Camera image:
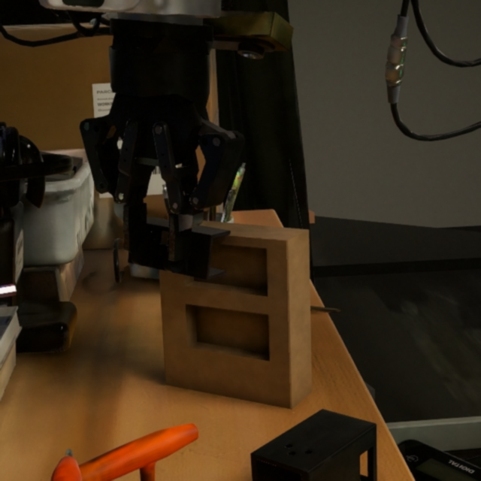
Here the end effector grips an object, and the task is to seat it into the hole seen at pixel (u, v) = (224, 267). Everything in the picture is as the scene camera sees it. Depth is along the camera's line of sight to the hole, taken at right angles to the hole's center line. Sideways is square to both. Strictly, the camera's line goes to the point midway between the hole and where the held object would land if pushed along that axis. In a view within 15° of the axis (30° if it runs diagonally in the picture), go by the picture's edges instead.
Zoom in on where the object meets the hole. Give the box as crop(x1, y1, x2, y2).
crop(100, 160, 330, 390)
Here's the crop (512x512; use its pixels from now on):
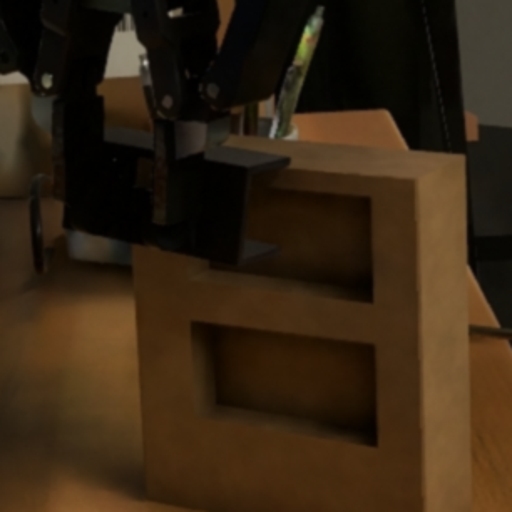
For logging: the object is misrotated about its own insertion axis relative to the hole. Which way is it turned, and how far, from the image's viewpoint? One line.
clockwise 5 degrees
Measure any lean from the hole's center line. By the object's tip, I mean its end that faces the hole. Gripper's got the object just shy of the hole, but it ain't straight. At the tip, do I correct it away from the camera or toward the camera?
Toward
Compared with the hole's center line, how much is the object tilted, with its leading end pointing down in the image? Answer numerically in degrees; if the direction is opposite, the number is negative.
6
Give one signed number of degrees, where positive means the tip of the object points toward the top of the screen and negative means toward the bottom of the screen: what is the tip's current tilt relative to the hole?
-6
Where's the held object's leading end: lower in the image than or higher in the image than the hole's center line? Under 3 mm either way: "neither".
higher
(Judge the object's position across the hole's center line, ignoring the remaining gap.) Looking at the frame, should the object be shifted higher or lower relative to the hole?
Lower
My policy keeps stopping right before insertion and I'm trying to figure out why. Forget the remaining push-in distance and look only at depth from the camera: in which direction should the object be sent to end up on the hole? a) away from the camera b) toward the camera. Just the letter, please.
b
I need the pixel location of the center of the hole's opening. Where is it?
[276, 239]
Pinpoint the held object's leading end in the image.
[197, 188]
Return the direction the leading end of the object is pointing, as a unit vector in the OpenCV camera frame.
[0.48, -0.10, 0.87]
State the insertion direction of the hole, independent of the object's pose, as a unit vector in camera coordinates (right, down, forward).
[0.49, -0.22, 0.84]
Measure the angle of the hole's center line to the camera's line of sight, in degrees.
34°
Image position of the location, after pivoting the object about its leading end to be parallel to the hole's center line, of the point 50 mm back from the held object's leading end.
[121, 221]
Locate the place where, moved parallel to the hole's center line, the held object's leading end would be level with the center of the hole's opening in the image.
[204, 185]
